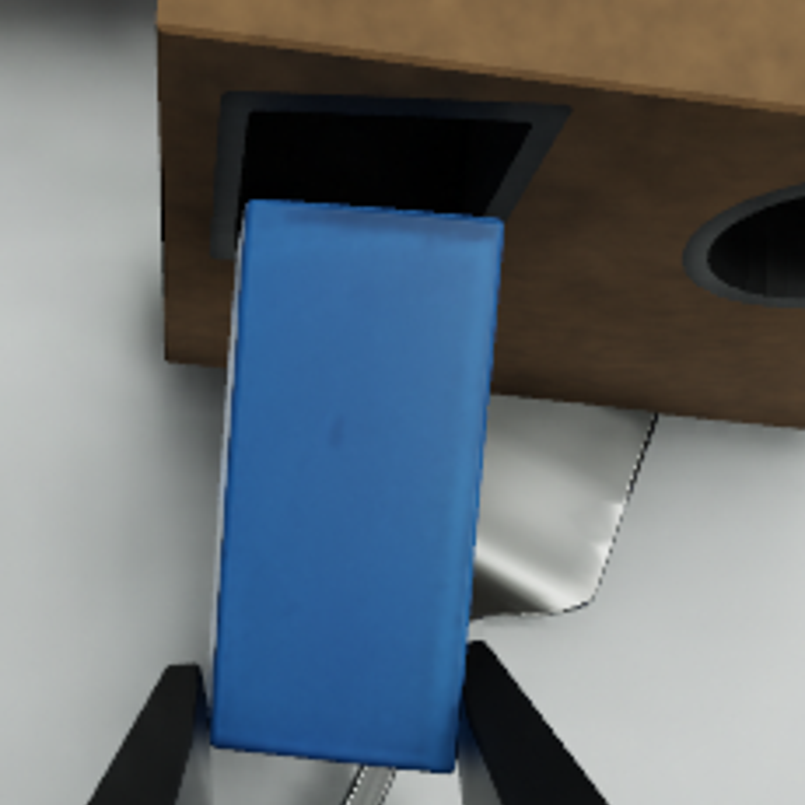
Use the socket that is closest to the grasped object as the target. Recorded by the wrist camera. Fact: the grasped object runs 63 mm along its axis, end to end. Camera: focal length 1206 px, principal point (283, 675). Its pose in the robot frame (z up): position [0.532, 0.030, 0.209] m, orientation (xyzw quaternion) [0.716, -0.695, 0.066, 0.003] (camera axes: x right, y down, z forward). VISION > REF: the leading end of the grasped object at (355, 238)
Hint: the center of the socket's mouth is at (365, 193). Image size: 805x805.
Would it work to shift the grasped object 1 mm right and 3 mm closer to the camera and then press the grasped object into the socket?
No. Swing the grasped object's back end 11 deg closer to the camera, pivoting on its leading end. Then make that move, and push it straight in.

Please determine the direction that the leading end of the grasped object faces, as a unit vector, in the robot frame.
[0.98, -0.04, 0.20]

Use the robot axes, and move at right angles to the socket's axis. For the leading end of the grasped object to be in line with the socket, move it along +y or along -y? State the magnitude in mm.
0 mm

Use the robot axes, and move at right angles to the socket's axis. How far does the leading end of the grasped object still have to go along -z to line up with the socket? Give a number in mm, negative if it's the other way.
-3
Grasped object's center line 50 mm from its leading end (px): (322, 638)
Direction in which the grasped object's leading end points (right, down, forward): [0.08, -0.99, -0.11]
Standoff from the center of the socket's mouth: 4 mm
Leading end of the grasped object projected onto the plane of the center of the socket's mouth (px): (358, 204)
